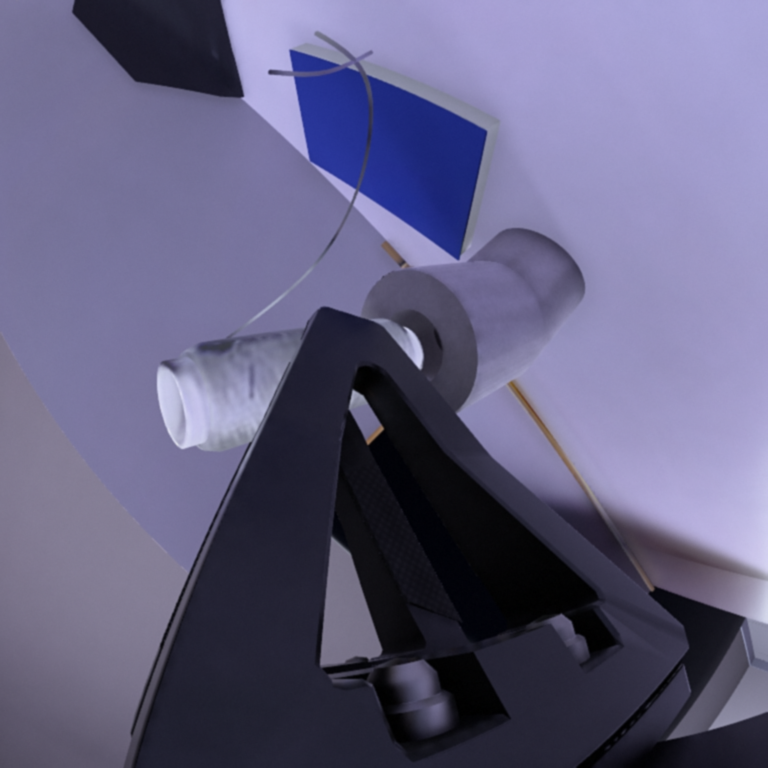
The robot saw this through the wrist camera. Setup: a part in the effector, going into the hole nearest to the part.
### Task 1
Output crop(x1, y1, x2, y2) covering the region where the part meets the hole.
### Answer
crop(140, 270, 530, 660)
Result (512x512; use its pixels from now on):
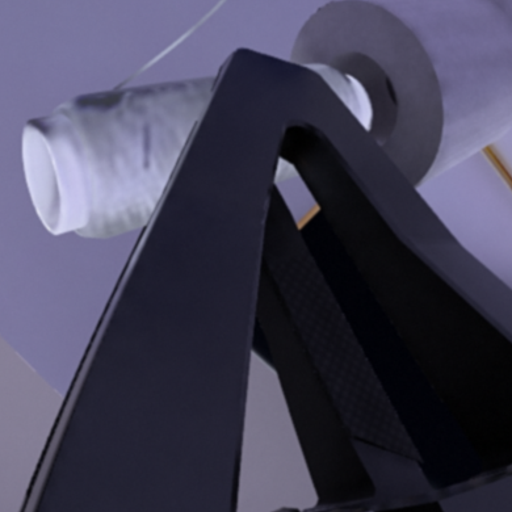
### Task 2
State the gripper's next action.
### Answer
Swing the part's tail end 4° down in the image and 6° farther from the camera, pivoting on its leading end. Move the part 1 mm up in the image. Then slide it straight in.
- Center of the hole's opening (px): (356, 101)
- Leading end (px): (341, 110)
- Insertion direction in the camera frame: [0.70, -0.28, 0.65]
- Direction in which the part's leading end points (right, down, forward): [0.66, -0.19, 0.73]
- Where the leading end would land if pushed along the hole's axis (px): (358, 105)
